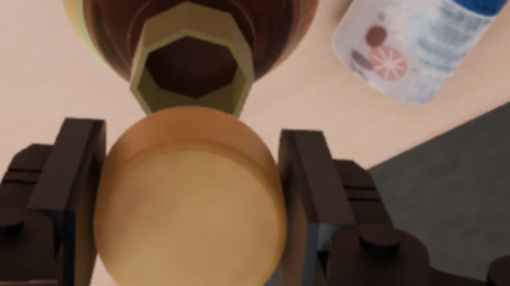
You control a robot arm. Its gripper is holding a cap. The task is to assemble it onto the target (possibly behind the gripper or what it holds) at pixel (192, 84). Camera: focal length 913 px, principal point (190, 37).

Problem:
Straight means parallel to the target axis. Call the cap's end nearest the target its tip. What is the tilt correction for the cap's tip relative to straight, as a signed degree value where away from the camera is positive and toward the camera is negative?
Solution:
-12°

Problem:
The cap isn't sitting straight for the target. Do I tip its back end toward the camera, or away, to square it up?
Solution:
Away
